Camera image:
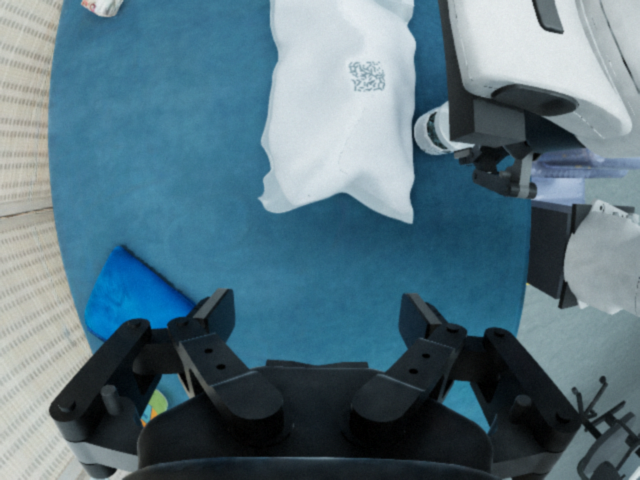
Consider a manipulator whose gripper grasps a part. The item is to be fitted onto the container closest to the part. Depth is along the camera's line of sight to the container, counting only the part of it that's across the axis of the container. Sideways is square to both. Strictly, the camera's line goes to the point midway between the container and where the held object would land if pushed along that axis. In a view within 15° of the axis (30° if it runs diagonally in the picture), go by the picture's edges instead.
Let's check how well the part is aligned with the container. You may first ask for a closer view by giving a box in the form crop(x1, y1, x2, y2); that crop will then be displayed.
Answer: crop(410, 60, 510, 160)
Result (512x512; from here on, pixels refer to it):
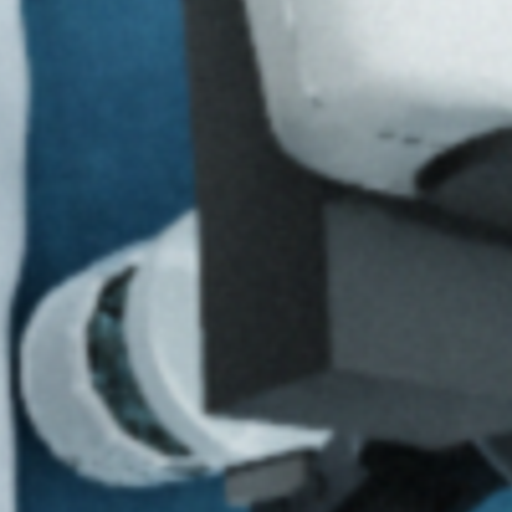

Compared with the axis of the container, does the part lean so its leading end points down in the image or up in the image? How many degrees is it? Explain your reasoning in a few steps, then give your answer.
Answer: Leading end at [252, 340]
10 mm back along its center line: [273, 330]
If it were straight, that would be at [276, 332]
The difference has a component of 2.7 px up in the image
At about 5.33 px/mm, that's 2.7 / 5.33 = 0.5 mm
Its tail end leans asin(0.5 / 10) = 3° that way, so its leading end points down in the image
Final answer: 3° down

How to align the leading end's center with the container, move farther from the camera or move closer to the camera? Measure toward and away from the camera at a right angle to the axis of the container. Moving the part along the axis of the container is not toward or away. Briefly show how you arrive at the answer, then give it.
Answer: Leading end at [252, 340], container at [181, 356]
Gap along the axis ≈ 27.9 mm
Pushed straight on, it lands at [195, 360]
Its miss has a component of 10.8 px farther from the camera
Scale that way ≈ 4.09 px/mm
Offset = 10.8 / 4.09 = 2.6 mm
Final answer: Closer

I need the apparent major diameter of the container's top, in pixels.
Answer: 223

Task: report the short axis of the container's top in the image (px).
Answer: 191

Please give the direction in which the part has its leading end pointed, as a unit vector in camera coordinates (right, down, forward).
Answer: [0.05, -0.17, 0.98]

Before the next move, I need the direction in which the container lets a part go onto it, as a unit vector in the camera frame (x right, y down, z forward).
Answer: [0.00, -0.20, 0.98]

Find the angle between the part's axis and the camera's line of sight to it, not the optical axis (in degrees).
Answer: 27

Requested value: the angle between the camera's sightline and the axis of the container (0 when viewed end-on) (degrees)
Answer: 26

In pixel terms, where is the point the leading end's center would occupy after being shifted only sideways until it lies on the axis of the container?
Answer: [239, 335]
